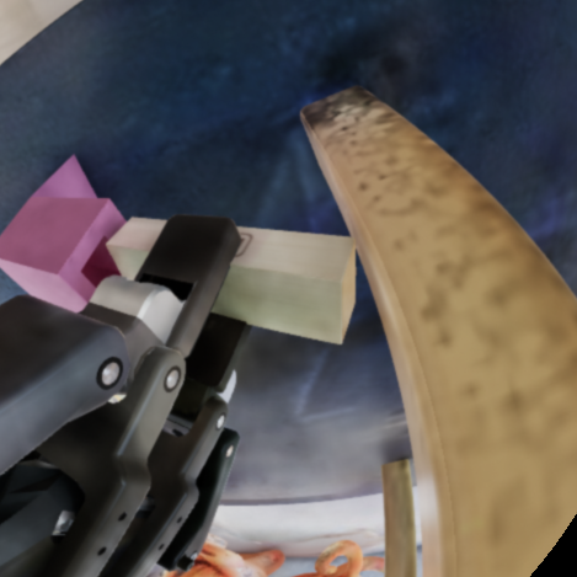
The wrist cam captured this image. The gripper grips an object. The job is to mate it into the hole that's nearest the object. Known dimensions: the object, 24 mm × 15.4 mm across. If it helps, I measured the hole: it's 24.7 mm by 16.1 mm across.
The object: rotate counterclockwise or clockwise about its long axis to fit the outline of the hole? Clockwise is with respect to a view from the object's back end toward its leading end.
counterclockwise

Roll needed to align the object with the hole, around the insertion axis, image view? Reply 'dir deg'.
ccw 12

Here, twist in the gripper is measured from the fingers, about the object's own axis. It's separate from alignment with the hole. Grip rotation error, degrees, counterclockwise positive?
-12°

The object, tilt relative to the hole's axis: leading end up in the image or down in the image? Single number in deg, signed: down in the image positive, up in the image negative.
-1

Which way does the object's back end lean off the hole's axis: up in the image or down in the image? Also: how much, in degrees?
down, 1 deg

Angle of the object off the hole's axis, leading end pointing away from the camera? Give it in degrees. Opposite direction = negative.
1

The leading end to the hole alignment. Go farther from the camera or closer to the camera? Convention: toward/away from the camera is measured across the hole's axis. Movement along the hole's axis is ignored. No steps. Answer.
closer

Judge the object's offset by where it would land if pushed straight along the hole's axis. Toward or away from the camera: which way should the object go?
Toward the camera

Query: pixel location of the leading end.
[131, 256]

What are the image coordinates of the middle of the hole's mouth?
[110, 273]

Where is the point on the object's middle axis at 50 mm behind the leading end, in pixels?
[261, 279]

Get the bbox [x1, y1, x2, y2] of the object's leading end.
[104, 216, 154, 294]

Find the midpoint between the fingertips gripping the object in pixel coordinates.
[222, 254]

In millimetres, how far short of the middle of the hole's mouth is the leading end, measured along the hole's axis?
6 mm

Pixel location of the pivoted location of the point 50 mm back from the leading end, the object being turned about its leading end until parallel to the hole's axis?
[263, 275]

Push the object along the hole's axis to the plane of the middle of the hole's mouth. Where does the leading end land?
[119, 254]
